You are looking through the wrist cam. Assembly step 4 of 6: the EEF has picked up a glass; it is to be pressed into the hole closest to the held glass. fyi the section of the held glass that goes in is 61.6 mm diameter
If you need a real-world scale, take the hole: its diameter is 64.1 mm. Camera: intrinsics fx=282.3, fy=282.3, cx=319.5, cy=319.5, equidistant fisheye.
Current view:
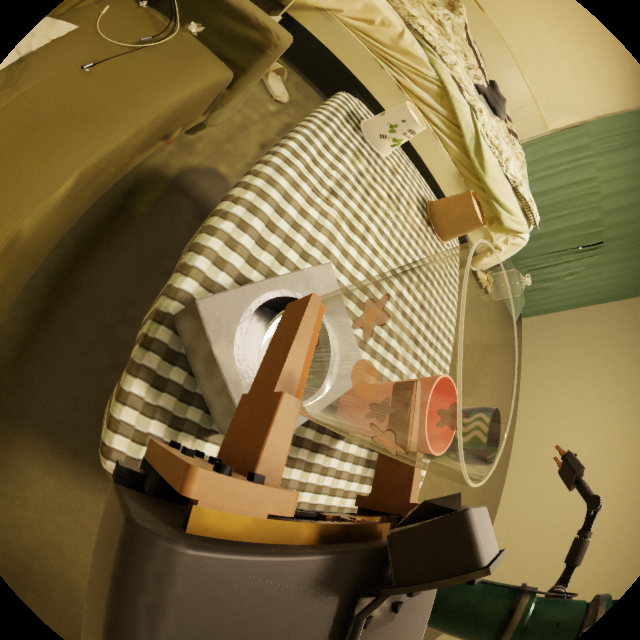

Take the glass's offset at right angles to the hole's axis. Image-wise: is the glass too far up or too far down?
Too far down
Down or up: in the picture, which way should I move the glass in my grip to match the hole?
up
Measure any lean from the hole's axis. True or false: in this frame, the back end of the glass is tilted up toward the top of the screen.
False
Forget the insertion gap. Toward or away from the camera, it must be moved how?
Away from the camera
